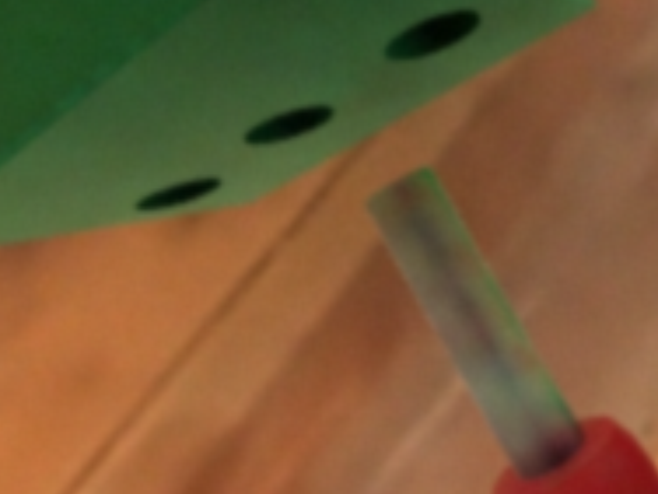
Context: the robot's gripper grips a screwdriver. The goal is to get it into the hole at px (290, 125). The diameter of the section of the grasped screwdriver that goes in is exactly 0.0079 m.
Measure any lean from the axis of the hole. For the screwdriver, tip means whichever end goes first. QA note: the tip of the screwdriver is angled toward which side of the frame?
Left

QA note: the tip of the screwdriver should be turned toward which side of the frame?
Right

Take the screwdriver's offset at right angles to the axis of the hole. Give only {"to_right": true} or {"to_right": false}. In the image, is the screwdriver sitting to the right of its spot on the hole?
{"to_right": true}
